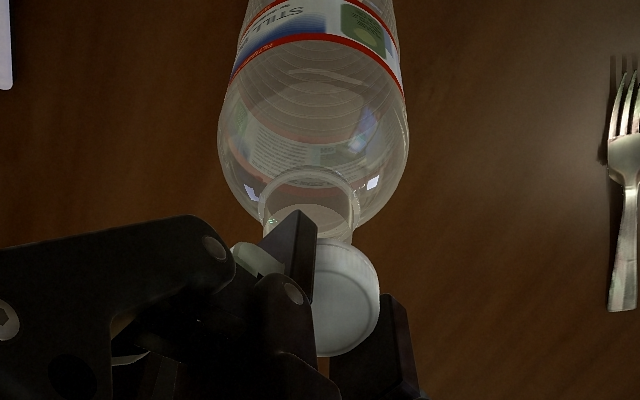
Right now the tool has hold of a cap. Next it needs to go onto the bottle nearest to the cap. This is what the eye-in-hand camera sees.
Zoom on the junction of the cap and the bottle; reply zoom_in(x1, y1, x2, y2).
zoom_in(240, 160, 450, 370)
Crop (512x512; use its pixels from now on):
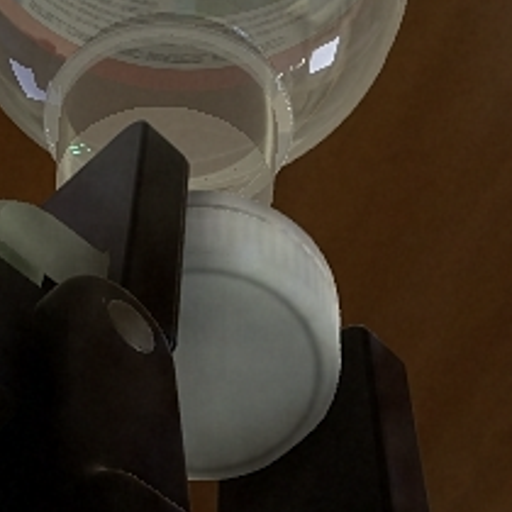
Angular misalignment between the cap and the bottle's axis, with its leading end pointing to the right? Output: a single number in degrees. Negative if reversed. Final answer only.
0
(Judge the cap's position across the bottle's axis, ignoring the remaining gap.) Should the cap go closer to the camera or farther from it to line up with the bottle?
Closer
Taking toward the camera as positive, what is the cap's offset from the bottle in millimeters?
-1.5 mm
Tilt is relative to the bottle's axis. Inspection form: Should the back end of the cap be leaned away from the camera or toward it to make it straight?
The back end should be leaned 15° away from the camera.
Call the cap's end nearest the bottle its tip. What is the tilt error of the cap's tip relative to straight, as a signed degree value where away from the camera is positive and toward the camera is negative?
+15°
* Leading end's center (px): x=200, y=310
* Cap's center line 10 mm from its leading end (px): x=199, y=363
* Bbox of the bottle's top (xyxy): [54, 105, 274, 267]
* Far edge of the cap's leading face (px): x=195, y=423
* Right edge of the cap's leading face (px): x=337, y=316
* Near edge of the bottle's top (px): x=167, y=104
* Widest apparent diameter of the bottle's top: 219 px
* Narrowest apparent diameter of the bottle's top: 162 px
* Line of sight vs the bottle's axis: 42 deg
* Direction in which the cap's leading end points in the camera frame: [0.02, -0.41, 0.91]
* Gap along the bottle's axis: 16.8 mm
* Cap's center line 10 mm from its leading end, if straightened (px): x=198, y=382
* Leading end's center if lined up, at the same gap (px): x=158, y=298
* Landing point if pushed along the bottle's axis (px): x=204, y=201
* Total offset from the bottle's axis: 4.8 mm
